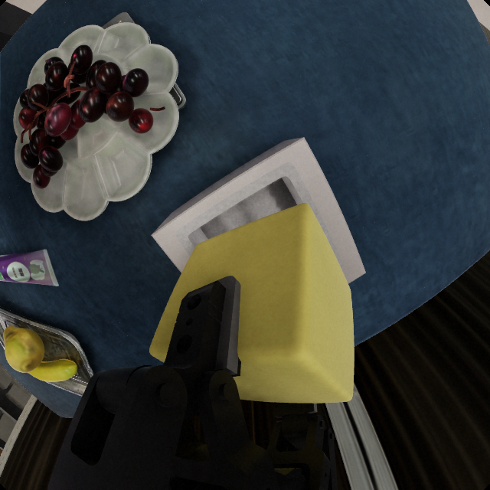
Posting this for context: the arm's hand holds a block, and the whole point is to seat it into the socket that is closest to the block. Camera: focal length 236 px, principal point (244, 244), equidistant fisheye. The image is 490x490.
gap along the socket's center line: 21.7 mm
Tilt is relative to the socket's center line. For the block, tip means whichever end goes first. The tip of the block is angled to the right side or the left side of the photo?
It is angled to the right side.
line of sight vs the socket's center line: 25.5°
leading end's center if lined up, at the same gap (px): (270, 267)
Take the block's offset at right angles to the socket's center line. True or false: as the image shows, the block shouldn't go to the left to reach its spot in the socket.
False
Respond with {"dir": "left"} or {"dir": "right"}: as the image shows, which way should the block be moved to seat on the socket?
{"dir": "left"}
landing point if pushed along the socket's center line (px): (271, 251)
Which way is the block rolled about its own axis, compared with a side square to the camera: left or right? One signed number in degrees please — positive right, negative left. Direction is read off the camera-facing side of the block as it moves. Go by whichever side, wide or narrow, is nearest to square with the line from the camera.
-34.5
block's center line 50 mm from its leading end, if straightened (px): (295, 324)
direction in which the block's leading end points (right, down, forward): [0.21, -0.68, 0.70]
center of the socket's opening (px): (265, 252)
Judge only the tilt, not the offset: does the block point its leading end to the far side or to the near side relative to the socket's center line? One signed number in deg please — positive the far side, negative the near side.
-15.9
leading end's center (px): (276, 267)
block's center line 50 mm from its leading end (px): (261, 347)
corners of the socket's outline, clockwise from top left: (185, 236), (286, 173), (334, 265), (247, 314)
